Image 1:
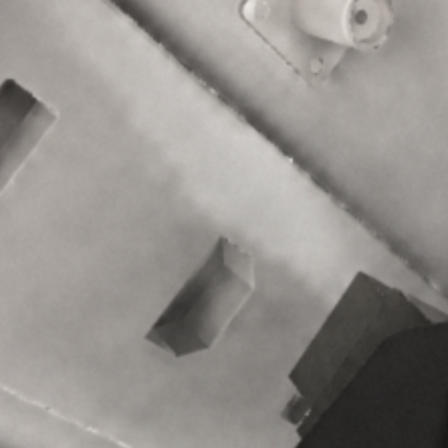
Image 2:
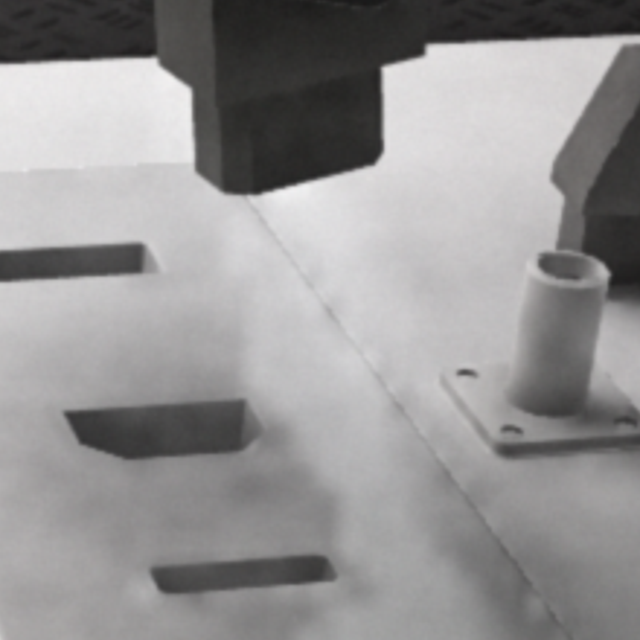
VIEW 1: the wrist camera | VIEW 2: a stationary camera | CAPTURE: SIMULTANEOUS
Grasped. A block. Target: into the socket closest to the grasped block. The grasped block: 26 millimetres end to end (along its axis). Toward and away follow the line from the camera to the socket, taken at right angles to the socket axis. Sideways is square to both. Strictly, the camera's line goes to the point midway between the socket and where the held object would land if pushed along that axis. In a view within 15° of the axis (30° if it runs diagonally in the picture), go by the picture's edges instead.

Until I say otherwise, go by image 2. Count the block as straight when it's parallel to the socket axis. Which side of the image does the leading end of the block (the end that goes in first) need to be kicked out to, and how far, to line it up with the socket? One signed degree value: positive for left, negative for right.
7.7°
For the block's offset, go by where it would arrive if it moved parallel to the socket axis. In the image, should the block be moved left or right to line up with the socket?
Left
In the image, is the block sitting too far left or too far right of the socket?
Right
